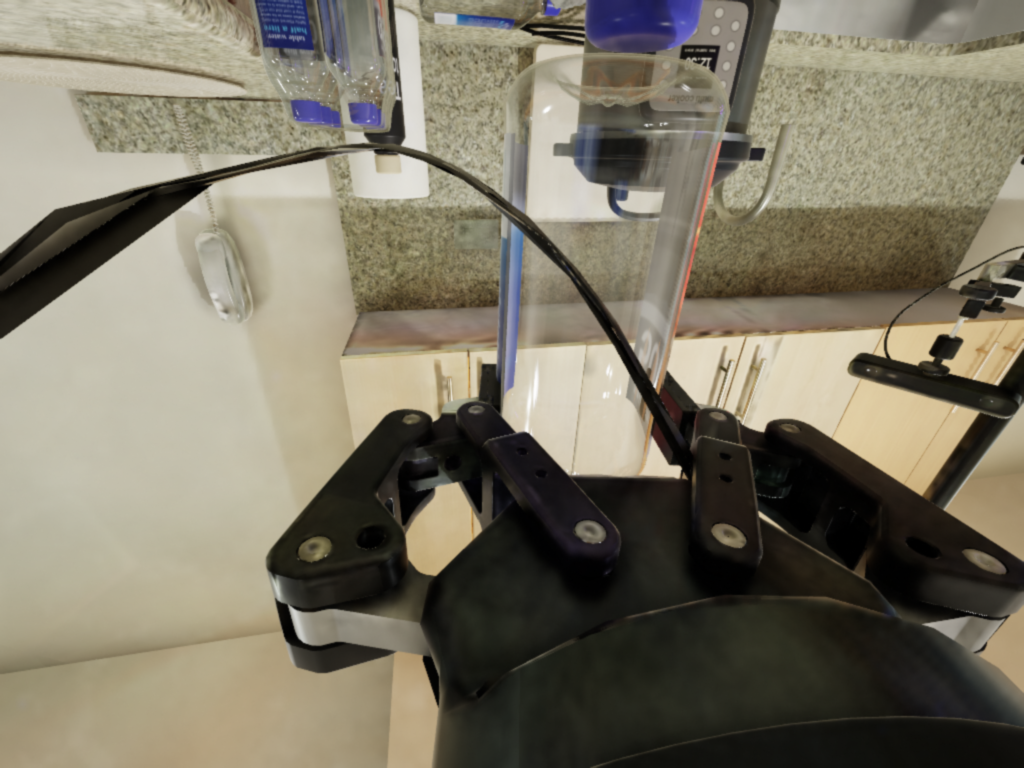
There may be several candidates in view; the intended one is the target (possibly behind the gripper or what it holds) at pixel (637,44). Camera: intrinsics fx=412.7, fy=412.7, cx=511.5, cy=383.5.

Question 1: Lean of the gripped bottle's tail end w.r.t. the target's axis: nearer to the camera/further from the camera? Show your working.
Leading end at (614,73)
50 mm back along its center line: (591,249)
If it were straight, that would be at (593,249)
The difference has a component of 1.2 px nearer to the camera
At about 0.56 px/mm, that's 1.2 / 0.56 = 2.1 mm
Its tail end leans asin(2.1 / 50) = 2° that way, so its leading end points further from the camera
=> nearer
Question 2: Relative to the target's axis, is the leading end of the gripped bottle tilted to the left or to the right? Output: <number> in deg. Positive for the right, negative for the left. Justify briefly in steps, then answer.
Leading end at (614,73)
50 mm back along its center line: (591,249)
If it were straight, that would be at (593,249)
The difference has a component of 2.4 px to the left
At about 2.89 px/mm, that's 2.4 / 2.89 = 0.8 mm
Its tail end leans asin(0.8 / 50) = 1° that way, so its leading end points to the right
=> 1
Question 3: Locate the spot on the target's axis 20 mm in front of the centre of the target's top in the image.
(626,127)
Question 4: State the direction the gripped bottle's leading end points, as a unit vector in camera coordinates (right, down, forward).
[0.05, -0.89, -0.45]
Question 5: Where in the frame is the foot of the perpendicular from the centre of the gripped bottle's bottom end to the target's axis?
(634,72)
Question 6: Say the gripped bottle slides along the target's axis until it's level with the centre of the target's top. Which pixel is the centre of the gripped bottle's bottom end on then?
(617,45)
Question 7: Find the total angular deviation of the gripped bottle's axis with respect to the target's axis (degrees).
3 degrees
